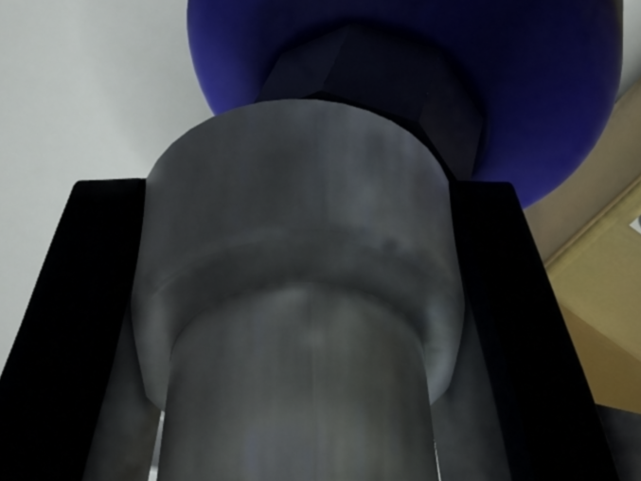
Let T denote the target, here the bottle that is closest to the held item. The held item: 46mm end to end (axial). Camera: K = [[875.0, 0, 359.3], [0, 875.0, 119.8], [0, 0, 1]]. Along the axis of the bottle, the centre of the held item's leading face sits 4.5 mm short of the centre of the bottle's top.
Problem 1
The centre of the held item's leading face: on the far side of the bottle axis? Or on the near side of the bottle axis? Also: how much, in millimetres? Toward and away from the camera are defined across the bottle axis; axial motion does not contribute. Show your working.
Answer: Leading end at (298, 220), bottle at (345, 191)
Gap along the axis ≈ 4.5 mm
Pushed straight on, it lands at (311, 188)
Its miss has a component of 9.3 px to the far side
Scale that way ≈ 7.37 px/mm
Offset = 9.3 / 7.37 = 1.3 mm
So: Far side, 1.3 mm

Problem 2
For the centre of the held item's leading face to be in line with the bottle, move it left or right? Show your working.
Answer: Leading end at (298, 220), bottle at (345, 191)
Gap along the axis ≈ 4.5 mm
Pushed straight on, it lands at (311, 188)
Its miss has a component of 32.4 px left
Scale that way ≈ 10.37 px/mm
Offset = 32.4 / 10.37 = 3.1 mm
So: Right

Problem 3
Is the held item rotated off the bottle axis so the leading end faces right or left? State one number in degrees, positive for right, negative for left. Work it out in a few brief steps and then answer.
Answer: Leading end at (298, 220)
20 mm back along its center line: (299, 409)
If it were straight, that would be at (222, 401)
The difference has a component of 74.2 px right
At about 13.28 px/mm, that's 74.2 / 13.28 = 5.6 mm
Its rear end leans asin(5.6 / 20) = 16° that way, so its leading end points left
So: -16
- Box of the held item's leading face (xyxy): [139, 96, 452, 320]
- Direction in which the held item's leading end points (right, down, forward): [-0.06, -0.62, 0.78]
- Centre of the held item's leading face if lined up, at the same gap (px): (333, 223)
